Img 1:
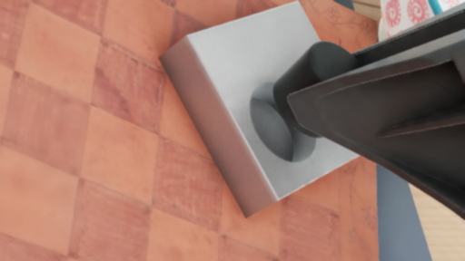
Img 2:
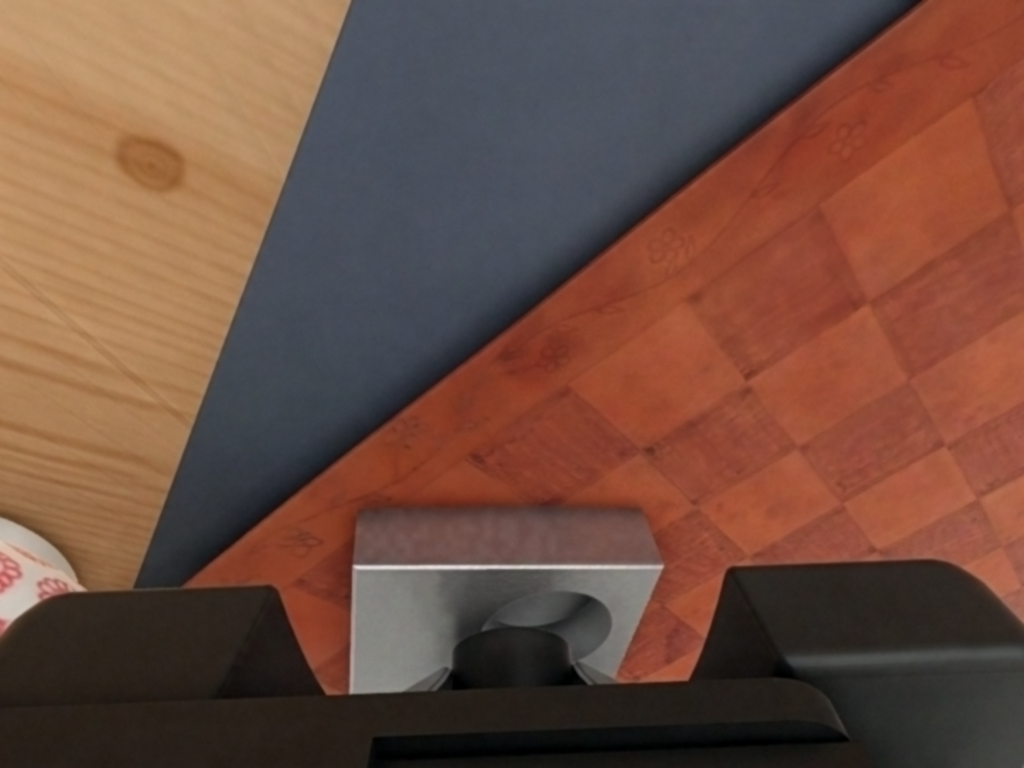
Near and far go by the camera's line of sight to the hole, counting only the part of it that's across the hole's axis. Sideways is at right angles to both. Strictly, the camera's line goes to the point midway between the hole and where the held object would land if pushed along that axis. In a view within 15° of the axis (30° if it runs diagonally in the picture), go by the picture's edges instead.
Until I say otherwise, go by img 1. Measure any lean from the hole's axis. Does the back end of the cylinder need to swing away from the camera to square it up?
No

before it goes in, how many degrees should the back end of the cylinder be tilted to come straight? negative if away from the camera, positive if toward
+4°

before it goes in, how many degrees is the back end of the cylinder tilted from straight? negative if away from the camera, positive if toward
-4°

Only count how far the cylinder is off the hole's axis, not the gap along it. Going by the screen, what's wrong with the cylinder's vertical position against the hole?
It's high

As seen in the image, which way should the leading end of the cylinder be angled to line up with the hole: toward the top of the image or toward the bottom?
top

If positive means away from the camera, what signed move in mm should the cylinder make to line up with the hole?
-9.3 mm
